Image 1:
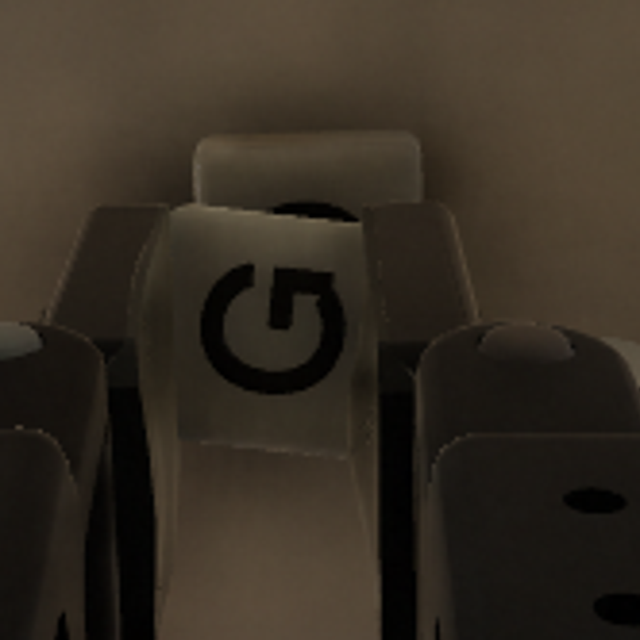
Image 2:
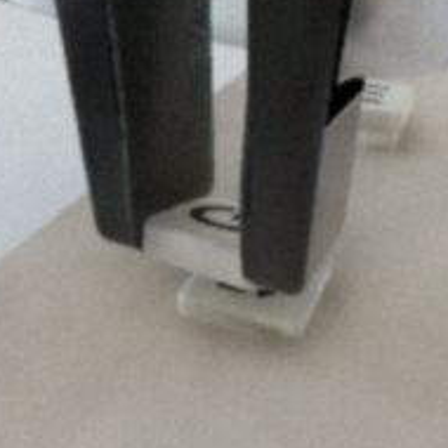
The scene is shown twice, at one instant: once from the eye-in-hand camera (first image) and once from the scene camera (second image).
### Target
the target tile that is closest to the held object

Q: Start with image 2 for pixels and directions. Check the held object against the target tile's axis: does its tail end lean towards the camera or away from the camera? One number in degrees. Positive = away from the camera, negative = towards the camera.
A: 16
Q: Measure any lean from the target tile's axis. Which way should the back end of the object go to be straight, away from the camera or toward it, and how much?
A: Toward the camera, 16 degrees.
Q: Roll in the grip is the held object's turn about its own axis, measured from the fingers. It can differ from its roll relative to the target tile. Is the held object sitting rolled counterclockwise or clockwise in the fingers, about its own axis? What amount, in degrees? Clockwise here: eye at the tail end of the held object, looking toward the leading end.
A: clockwise, 8°
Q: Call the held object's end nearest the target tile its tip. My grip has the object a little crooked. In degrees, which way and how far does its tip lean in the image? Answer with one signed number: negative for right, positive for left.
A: 9°
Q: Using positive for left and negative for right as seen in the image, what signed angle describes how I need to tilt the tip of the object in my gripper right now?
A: -9°
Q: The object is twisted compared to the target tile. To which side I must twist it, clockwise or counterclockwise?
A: Counterclockwise
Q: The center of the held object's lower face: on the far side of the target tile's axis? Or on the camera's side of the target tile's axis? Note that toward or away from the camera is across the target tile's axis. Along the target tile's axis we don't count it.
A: camera's side
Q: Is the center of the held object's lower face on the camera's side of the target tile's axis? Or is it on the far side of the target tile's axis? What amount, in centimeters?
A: camera's side, 0.3 cm
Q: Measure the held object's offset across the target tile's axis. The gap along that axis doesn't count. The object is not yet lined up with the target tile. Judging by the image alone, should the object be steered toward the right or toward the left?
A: Toward the right
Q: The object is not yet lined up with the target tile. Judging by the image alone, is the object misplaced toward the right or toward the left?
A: Toward the left
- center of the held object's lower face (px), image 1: (274, 329)
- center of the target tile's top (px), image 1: (309, 254)
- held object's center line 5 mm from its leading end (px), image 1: (273, 335)
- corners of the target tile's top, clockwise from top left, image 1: (189, 148), (423, 142), (423, 354), (203, 359)
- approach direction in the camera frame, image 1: [0.02, -0.45, 0.89]
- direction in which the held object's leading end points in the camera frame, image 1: [0.00, -0.14, 0.99]
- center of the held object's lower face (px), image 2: (226, 253)
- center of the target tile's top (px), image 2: (258, 272)
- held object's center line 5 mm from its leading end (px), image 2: (229, 219)
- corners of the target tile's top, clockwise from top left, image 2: (228, 226), (335, 251), (296, 328), (171, 295)
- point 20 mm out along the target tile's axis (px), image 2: (255, 152)
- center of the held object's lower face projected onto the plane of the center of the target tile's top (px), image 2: (228, 284)
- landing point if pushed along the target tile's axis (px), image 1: (276, 303)
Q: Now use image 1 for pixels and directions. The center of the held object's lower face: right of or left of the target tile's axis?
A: left
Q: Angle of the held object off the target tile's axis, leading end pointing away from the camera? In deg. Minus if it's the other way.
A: 19
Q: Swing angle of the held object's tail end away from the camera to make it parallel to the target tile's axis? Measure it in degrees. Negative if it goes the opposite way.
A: 19
